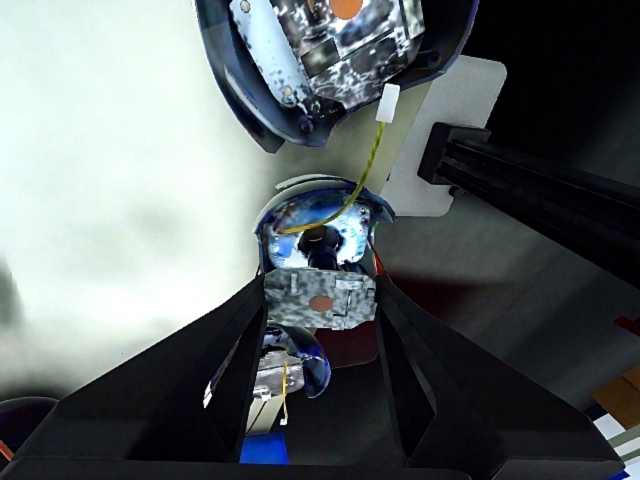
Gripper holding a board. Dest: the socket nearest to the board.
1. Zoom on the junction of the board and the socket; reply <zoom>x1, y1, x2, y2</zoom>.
<zoom>280, 210, 400, 330</zoom>
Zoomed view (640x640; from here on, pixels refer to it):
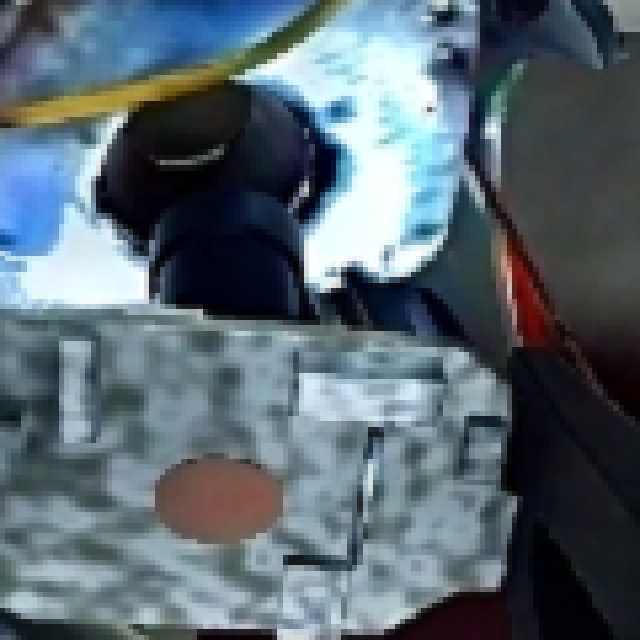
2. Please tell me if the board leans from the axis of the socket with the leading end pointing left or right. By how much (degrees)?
right, 13°
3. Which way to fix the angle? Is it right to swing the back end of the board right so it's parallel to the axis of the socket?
yes
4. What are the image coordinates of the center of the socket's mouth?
[208, 174]
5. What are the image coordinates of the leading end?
[228, 244]
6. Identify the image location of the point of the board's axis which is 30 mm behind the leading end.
[219, 469]
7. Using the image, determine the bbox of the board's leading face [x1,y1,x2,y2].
[151, 183, 306, 302]
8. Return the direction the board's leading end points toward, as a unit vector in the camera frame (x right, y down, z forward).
[0.04, -0.59, 0.80]
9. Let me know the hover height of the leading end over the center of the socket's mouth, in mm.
11 mm
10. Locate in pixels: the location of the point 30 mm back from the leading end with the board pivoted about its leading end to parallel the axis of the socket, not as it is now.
[297, 454]
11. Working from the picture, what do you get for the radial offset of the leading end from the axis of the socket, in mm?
2 mm
